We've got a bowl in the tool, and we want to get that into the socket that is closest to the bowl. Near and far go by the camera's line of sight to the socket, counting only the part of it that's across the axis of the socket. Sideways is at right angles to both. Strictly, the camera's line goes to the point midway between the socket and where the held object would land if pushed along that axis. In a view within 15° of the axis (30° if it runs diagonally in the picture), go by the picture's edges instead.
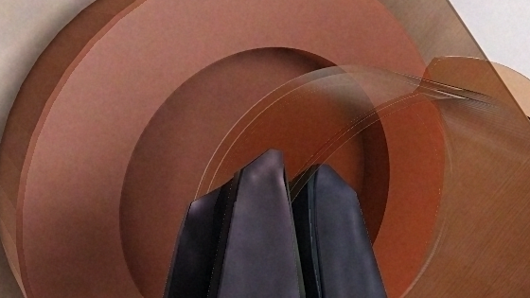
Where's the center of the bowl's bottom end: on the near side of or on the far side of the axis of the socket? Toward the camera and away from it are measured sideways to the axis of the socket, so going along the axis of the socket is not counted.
Far side
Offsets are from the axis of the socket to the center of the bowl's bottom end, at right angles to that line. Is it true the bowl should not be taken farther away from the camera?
Yes
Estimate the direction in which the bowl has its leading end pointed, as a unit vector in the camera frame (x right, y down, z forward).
[-0.49, -0.23, 0.84]
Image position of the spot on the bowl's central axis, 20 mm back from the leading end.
x=375, y=244
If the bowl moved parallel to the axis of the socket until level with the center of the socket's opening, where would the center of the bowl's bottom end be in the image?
x=293, y=192
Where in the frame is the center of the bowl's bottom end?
x=333, y=212
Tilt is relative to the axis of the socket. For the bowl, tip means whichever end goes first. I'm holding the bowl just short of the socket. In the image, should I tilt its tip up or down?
Down
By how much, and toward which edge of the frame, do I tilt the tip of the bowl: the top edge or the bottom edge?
6° toward the bottom edge
